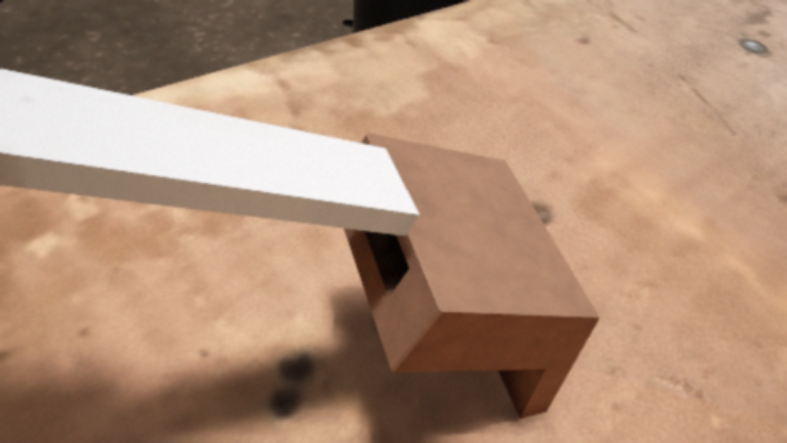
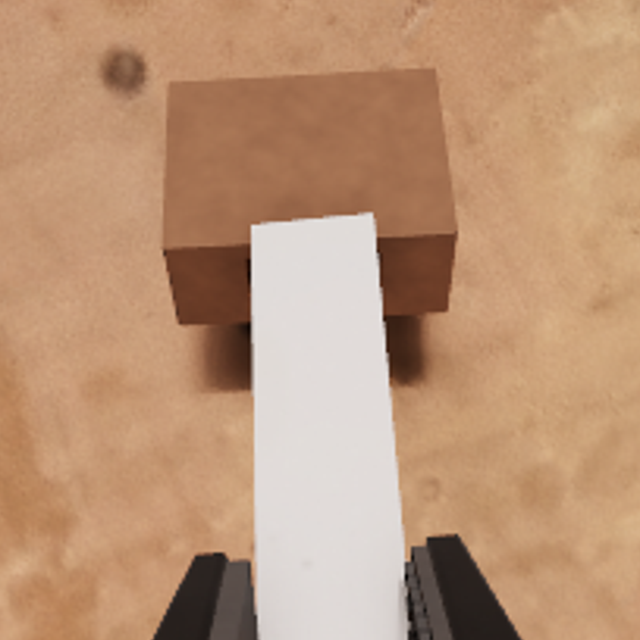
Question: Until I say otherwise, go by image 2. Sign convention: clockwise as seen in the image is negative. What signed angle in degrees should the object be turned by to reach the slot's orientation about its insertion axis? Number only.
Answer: -3

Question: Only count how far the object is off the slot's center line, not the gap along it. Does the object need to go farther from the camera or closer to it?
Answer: Farther from the camera, by 15.0 mm.
